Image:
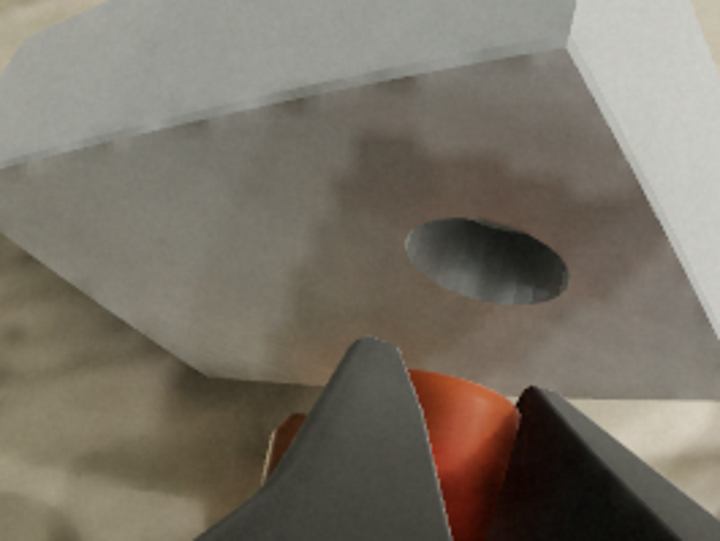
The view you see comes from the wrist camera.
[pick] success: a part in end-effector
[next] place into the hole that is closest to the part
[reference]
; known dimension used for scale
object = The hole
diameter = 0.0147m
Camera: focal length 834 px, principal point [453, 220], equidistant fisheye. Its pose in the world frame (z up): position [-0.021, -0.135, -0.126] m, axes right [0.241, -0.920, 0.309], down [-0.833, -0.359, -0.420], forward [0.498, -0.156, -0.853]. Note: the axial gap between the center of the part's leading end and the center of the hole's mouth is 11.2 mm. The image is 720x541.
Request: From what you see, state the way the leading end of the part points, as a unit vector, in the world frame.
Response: [1.00, 0.02, 0.09]

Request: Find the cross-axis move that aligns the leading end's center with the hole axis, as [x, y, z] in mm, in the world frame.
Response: [0.0, 0.4, 2.5]

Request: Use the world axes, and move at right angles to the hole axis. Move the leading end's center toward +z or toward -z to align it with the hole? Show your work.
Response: Move to the right ≈ 0.2 mm, along [0.00, -0.97, 0.24]
Move away from the viewer ≈ -2.6 mm, along [0.00, -0.24, -0.97]
z: 0.2 × 0.24 + -2.6 × -0.97 = 2.6 mm
So: +z

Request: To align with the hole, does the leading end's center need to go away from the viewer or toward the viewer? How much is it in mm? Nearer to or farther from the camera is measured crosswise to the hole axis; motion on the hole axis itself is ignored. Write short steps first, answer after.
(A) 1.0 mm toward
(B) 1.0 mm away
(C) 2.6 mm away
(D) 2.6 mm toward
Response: Leading end at [451, 391], hole at [486, 265]
Gap along the axis ≈ 11.2 mm
Pushed straight in, it lands at [481, 277]
Its miss has a component of 13.1 px away from the viewer
Scale that way ≈ 5.11 px/mm
Offset = 13.1 / 5.11 = 2.6 mm
So: D

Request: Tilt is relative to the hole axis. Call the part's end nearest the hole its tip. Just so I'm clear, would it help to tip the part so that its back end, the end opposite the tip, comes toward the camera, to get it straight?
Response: Yes

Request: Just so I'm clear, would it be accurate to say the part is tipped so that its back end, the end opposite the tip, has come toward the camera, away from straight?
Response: No
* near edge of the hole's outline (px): [497, 223]
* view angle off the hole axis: 63°
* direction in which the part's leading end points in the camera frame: [0.25, -0.87, 0.42]
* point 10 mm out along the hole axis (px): [459, 369]
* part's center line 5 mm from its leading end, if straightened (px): [436, 446]
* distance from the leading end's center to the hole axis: 2.6 mm
